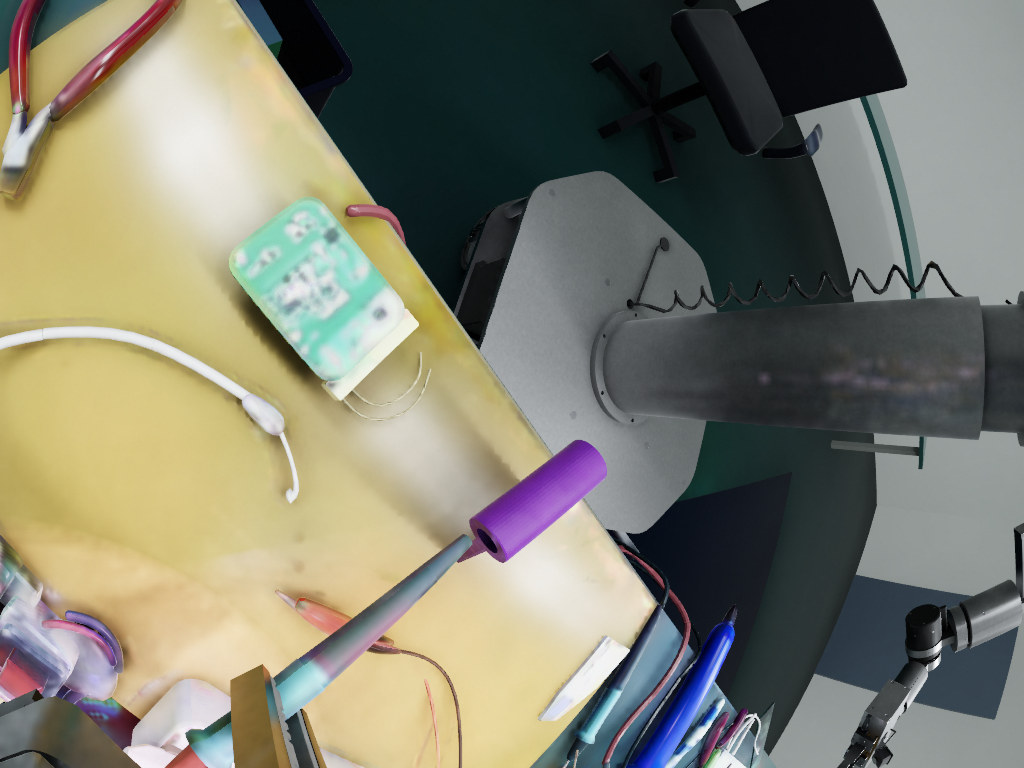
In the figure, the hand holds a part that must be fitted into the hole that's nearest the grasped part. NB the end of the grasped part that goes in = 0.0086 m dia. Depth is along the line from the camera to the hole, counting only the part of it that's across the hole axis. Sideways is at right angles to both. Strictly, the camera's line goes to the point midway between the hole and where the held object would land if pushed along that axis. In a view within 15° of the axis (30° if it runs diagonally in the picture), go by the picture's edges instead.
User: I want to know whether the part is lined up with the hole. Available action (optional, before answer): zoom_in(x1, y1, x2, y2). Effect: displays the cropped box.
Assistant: zoom_in(390, 470, 520, 600)
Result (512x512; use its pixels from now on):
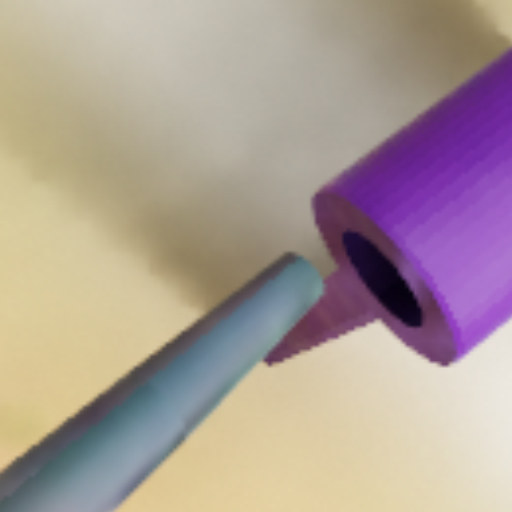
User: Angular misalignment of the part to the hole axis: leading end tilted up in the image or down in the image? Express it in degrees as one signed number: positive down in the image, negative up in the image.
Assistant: -5
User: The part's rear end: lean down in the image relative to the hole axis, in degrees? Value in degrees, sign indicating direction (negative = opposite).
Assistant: 5
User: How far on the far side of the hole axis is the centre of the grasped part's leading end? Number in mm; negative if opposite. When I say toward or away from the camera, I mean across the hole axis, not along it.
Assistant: 5.6
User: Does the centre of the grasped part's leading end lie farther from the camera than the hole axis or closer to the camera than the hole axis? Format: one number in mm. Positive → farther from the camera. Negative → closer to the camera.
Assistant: 5.6
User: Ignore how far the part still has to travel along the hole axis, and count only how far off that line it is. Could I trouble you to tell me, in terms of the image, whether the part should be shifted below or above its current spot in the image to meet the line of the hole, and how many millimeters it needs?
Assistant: Below, 4.7 mm
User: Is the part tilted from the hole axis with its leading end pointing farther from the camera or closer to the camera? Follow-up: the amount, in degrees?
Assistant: farther, 14°
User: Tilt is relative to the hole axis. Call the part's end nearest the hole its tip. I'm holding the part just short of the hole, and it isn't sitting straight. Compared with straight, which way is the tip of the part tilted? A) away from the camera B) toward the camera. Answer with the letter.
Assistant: A
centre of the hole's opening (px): (382, 279)
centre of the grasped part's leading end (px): (302, 274)
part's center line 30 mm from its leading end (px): (71, 480)
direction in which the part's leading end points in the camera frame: [0.59, -0.40, 0.71]
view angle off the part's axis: 62°
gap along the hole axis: 4.1 mm
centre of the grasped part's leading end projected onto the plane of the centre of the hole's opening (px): (336, 249)
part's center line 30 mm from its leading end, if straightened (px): (37, 464)
